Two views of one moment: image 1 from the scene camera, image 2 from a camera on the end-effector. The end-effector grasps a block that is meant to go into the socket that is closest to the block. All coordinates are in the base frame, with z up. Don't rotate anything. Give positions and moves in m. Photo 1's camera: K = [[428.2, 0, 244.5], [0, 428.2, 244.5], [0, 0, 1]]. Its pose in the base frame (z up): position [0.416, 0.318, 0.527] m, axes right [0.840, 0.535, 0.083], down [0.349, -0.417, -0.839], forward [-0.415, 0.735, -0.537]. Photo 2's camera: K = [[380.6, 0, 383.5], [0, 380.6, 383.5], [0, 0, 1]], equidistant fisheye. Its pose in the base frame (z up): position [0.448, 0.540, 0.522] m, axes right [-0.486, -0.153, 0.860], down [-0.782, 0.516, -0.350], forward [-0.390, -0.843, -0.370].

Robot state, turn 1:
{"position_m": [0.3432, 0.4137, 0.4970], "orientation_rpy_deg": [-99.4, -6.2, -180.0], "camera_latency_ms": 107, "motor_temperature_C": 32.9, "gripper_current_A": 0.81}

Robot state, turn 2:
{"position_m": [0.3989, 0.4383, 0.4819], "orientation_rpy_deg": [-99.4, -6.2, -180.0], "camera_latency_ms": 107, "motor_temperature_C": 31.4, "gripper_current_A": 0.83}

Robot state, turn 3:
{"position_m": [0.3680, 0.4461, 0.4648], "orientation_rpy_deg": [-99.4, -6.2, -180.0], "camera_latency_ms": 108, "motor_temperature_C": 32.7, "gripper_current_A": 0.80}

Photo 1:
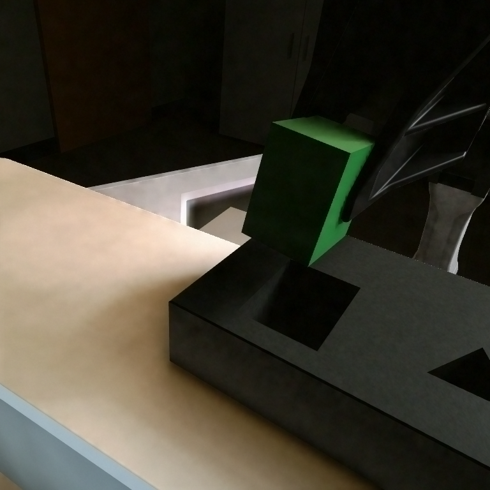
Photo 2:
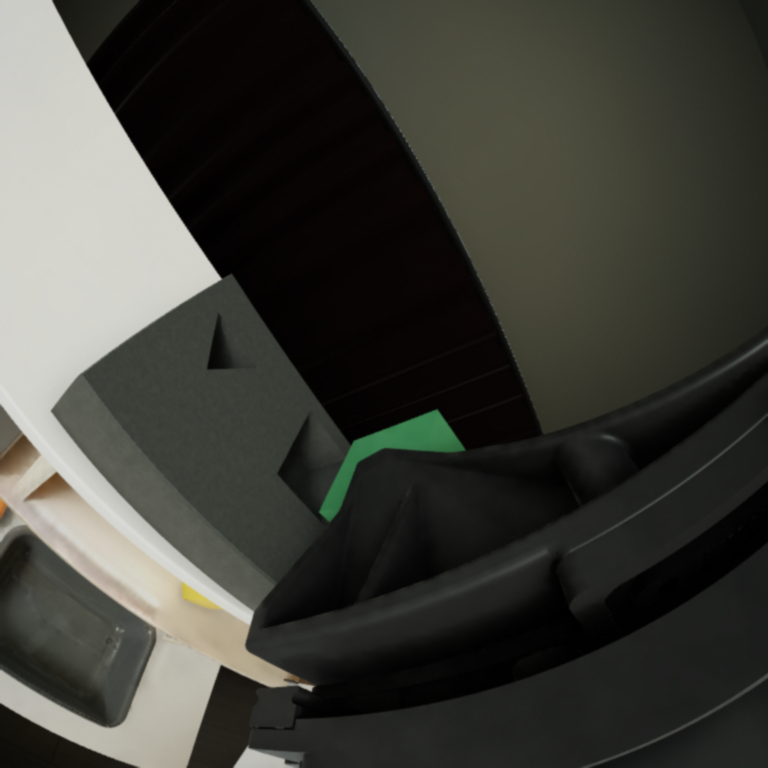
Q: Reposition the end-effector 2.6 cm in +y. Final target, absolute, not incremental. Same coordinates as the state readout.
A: [0.3680, 0.4721, 0.4648]
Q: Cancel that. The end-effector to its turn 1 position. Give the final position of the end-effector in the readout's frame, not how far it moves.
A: [0.3432, 0.4137, 0.4970]
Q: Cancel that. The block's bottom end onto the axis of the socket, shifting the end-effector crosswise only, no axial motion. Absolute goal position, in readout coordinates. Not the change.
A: [0.3792, 0.4339, 0.4648]
